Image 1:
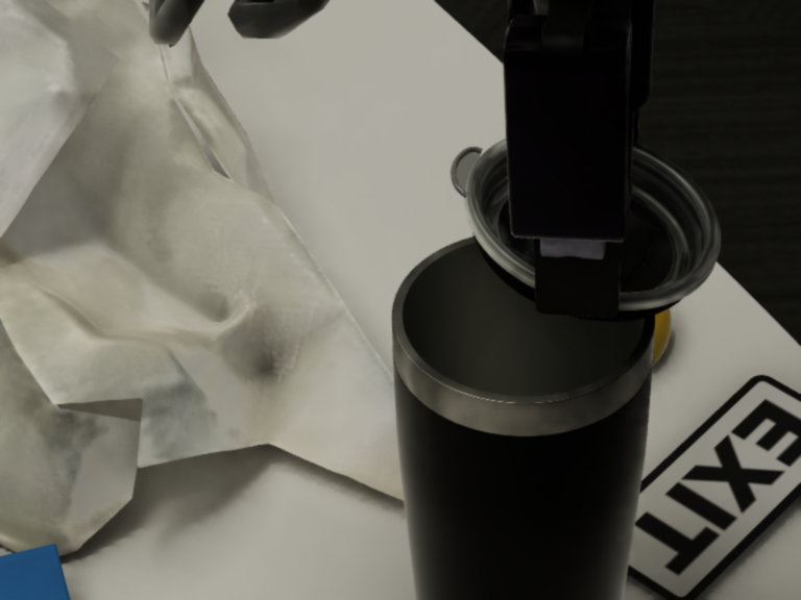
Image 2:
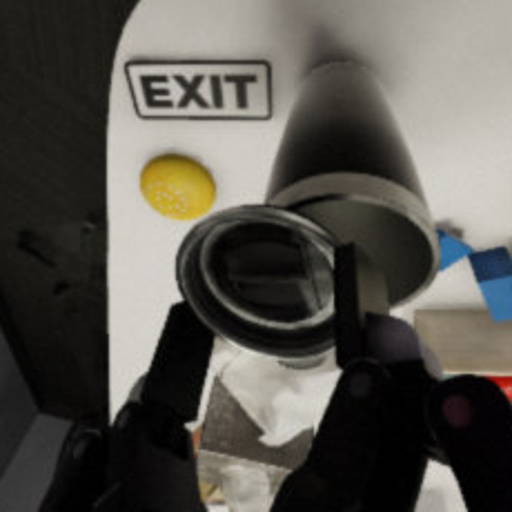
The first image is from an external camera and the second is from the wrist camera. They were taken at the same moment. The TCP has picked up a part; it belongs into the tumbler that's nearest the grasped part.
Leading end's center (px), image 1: (584, 242)
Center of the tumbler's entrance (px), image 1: (523, 313)
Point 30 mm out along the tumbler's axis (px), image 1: (524, 227)
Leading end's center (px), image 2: (271, 273)
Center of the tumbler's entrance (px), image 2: (342, 263)
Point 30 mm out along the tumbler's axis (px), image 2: (344, 334)
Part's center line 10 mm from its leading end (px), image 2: (265, 291)
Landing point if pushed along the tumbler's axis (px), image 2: (273, 259)
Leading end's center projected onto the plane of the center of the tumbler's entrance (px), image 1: (583, 262)
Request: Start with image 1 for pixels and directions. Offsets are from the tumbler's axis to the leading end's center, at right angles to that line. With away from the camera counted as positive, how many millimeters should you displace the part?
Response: -22 mm
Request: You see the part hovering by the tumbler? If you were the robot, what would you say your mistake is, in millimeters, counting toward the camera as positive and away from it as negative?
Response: -22 mm
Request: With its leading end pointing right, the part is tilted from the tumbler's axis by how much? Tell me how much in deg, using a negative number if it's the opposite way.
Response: -12
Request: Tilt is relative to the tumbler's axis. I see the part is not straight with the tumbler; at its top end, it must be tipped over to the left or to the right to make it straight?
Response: It must be tipped to the left.
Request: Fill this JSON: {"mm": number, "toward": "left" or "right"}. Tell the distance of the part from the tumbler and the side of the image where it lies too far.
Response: {"mm": 16, "toward": "right"}
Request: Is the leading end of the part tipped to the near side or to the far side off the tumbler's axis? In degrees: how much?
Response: Far side, 1°
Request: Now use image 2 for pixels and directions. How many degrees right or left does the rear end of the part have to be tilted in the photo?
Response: 6° right.
